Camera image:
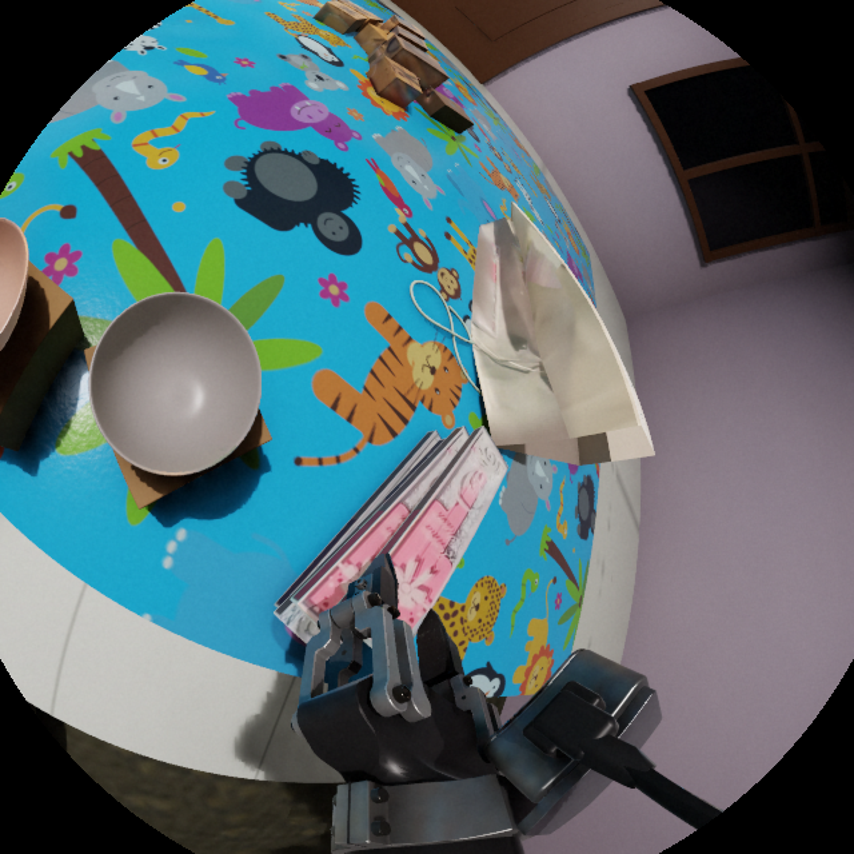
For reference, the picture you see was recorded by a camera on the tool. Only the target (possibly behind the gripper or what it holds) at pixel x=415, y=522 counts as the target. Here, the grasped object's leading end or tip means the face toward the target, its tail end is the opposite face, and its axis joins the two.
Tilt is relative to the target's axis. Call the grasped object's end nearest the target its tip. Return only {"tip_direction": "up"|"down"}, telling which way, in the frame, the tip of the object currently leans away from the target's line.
{"tip_direction": "down"}
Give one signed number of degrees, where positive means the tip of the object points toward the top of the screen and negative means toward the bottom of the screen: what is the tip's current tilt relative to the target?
-10
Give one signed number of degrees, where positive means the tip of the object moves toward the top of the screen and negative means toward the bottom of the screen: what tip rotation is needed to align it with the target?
10
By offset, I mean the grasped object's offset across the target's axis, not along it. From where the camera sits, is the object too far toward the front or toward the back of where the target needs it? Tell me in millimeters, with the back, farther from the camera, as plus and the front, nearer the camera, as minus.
+10 mm
